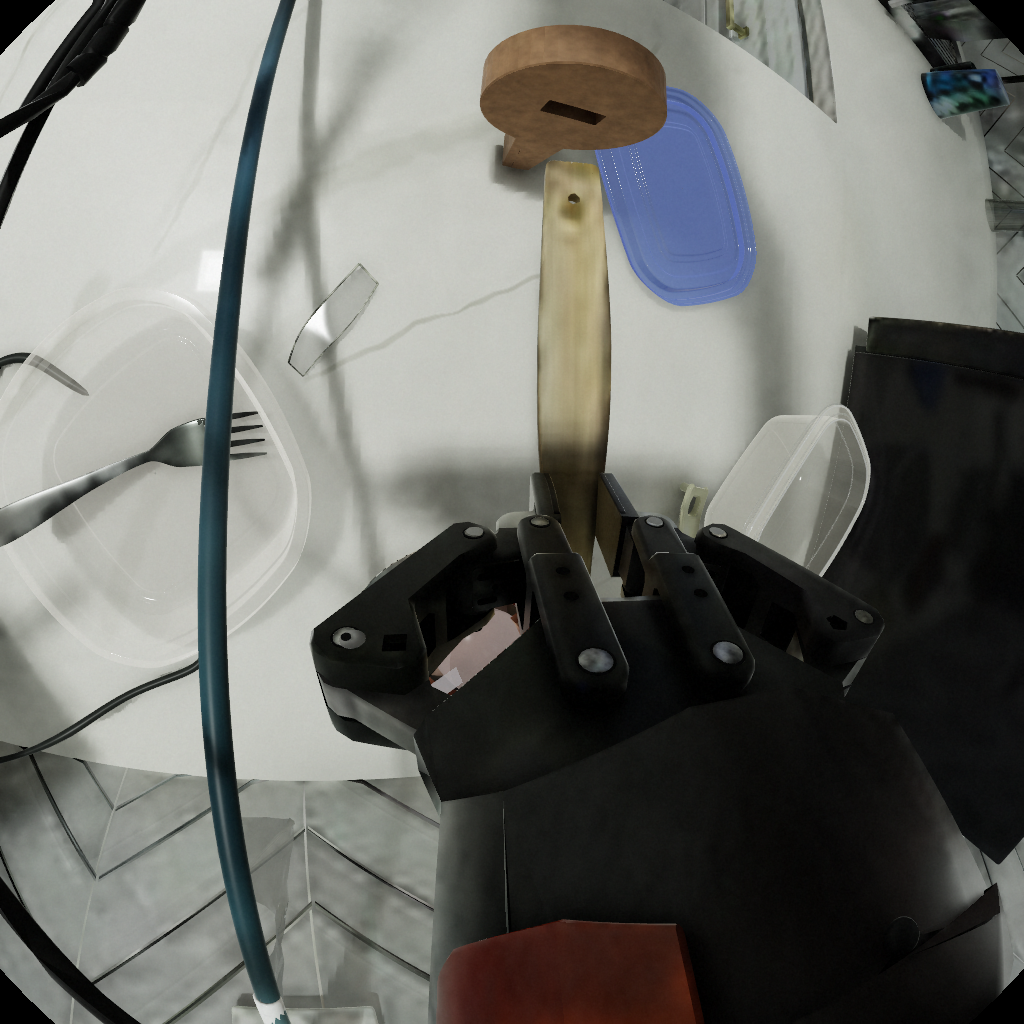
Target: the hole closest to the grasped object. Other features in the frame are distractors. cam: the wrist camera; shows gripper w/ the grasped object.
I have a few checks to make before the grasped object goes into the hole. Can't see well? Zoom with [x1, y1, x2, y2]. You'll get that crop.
[370, 10, 760, 400]
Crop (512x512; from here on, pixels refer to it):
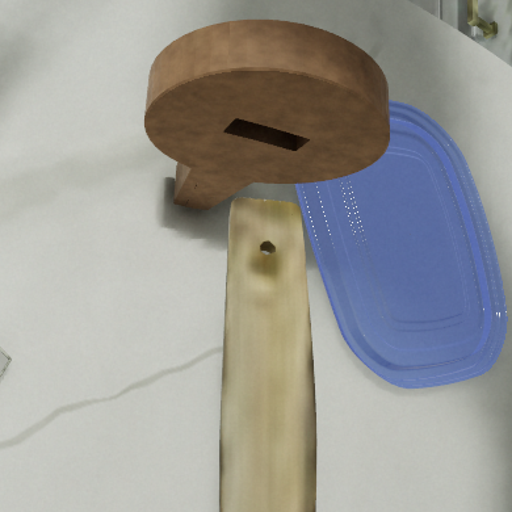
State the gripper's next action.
Swing the grasped object's back end 11 deg away from the viewer, pivoting on its leading end. Roll it 17 deg clockwise, as seen from its back end. Shift the grasped object 5 mm away from the viewer. Then guide it straight in.
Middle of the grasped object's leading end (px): (265, 203)
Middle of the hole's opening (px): (266, 135)
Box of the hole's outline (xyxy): [222, 118, 310, 151]
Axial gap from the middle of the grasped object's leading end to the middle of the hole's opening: 30 mm
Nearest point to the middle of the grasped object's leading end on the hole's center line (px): (263, 209)
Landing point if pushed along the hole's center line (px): (268, 127)
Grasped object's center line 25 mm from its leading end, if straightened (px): (261, 273)
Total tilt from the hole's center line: 11 deg
